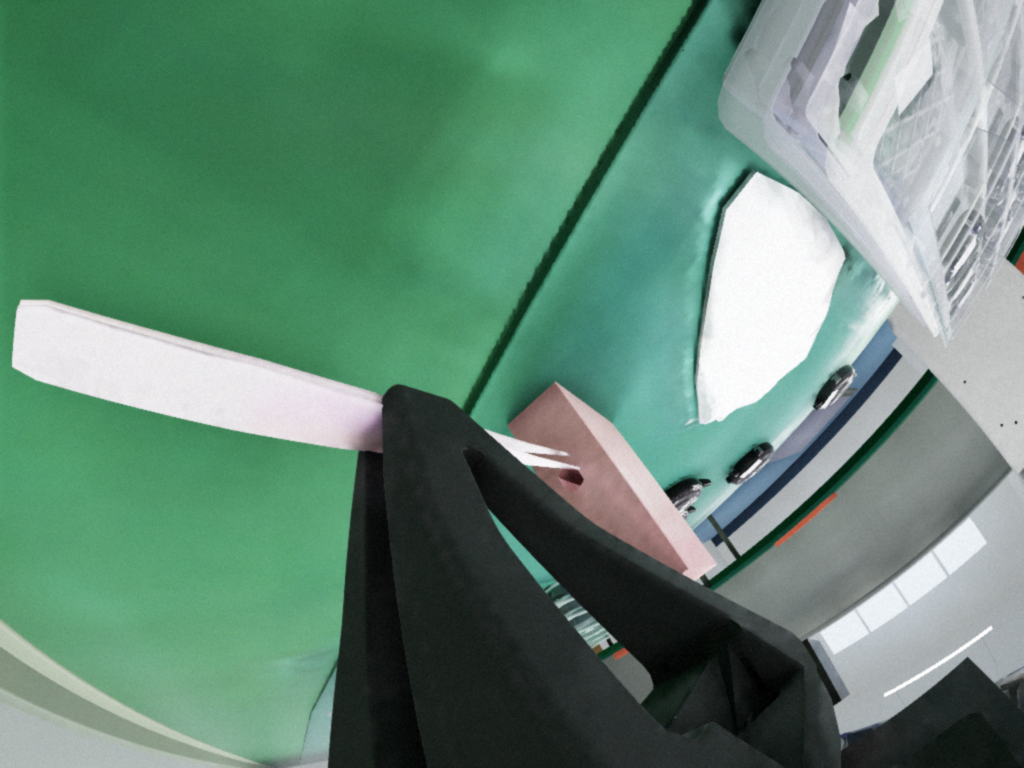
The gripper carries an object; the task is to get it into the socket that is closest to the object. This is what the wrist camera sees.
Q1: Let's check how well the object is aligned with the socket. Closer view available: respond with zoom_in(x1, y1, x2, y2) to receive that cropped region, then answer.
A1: zoom_in(510, 420, 610, 520)
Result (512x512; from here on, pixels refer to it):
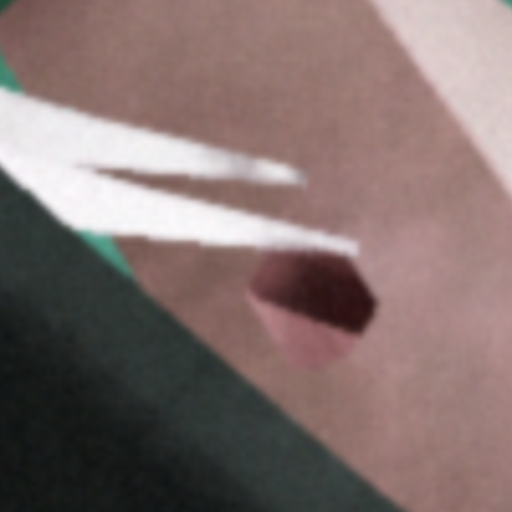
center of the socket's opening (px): [311, 299]
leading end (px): [326, 212]
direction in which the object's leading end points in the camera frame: [0.59, 0.22, 0.78]
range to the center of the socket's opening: 12.6 cm
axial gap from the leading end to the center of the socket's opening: 1.0 mm
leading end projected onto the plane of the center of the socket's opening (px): [334, 216]
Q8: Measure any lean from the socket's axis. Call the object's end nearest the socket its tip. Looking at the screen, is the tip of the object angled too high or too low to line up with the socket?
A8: Too high
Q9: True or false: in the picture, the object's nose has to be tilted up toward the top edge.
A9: False
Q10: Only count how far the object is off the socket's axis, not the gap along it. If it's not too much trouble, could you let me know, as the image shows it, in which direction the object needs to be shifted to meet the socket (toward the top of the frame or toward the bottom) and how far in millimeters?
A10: Toward the bottom of the frame, 4.6 mm
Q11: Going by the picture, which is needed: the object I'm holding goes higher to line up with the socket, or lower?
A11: lower
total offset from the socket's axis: 4.7 mm
